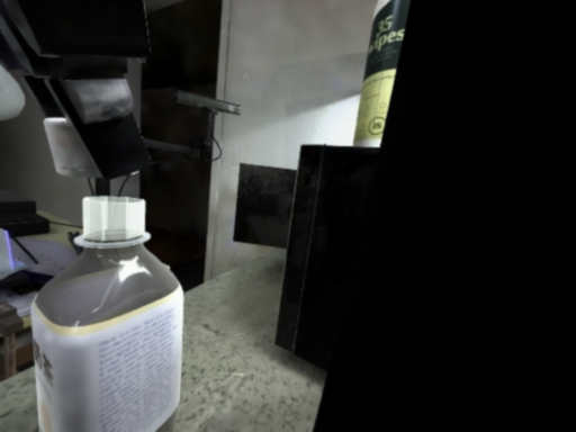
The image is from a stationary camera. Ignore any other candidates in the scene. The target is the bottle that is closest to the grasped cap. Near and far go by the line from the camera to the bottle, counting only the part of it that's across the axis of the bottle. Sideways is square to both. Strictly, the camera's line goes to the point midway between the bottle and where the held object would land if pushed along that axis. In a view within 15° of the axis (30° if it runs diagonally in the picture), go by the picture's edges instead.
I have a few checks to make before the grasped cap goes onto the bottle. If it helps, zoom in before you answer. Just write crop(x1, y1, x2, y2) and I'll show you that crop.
crop(10, 110, 170, 270)
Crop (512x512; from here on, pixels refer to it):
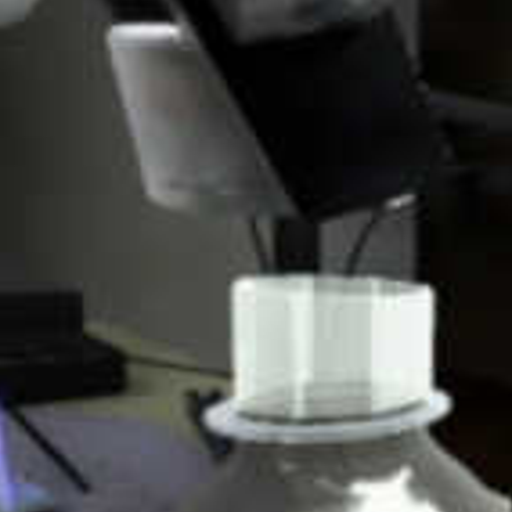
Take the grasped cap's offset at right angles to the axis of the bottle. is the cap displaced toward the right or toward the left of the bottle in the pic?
toward the left
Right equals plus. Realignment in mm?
5.7 mm
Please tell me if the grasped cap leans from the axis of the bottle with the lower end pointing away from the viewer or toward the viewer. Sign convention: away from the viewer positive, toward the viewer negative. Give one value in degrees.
11.2
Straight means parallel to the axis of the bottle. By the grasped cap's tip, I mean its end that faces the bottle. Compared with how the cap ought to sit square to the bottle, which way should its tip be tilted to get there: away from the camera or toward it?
Toward it
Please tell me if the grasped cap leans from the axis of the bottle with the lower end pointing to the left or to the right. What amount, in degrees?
right, 6.9°
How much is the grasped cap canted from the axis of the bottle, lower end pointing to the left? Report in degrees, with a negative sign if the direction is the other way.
-6.9
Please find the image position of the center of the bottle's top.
(341, 285)
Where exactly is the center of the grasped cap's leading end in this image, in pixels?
(294, 194)
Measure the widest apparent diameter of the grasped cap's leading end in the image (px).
265 px
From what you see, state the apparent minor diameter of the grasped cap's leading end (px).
47 px
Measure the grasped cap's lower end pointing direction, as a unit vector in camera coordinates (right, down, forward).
[-0.16, 0.92, 0.37]
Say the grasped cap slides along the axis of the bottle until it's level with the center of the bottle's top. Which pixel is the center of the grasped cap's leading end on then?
(295, 282)
